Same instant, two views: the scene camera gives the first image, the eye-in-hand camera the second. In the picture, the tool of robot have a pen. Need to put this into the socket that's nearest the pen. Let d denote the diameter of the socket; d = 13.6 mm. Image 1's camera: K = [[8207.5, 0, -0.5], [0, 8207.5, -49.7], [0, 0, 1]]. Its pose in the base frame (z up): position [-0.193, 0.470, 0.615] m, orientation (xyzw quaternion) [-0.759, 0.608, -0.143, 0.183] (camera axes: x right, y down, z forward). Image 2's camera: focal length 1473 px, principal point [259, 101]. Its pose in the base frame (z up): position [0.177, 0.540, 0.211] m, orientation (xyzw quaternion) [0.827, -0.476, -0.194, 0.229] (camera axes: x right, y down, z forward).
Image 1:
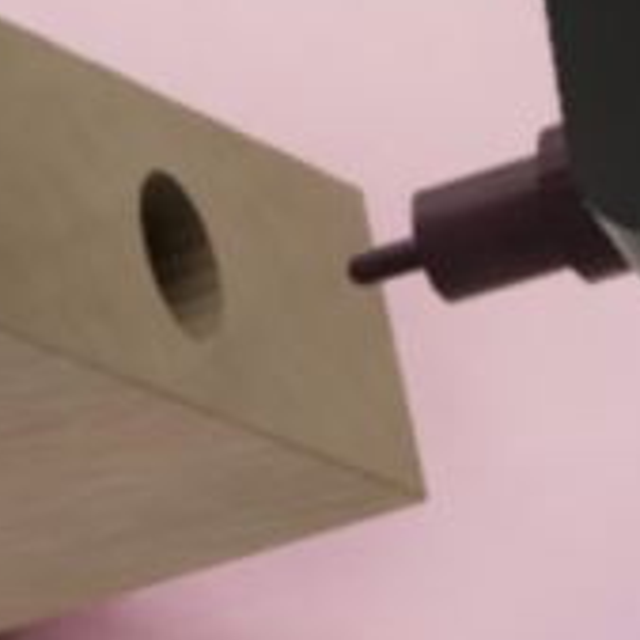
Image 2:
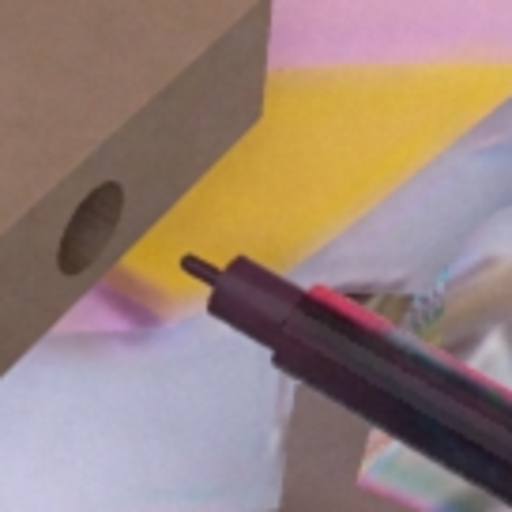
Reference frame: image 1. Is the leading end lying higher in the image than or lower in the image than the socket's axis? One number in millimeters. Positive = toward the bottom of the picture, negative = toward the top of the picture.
4.8
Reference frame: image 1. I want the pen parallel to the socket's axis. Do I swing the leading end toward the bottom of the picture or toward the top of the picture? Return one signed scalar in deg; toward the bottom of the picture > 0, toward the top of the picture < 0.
0
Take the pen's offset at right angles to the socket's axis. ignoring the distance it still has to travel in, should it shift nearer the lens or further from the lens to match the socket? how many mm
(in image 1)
nearer the lens, 4.1 mm
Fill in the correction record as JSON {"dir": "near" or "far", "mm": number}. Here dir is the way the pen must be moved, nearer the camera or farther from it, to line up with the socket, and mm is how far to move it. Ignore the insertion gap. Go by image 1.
{"dir": "near", "mm": 4.1}
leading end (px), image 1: [348, 274]
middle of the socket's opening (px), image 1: [182, 258]
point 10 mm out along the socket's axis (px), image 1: [304, 219]
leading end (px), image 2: [181, 258]
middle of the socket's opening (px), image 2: [91, 228]
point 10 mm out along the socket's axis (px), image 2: [154, 264]
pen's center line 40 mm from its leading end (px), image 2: [453, 414]
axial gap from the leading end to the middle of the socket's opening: 10.5 mm
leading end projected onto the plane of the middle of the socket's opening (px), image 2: [116, 222]
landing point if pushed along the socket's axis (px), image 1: [220, 314]
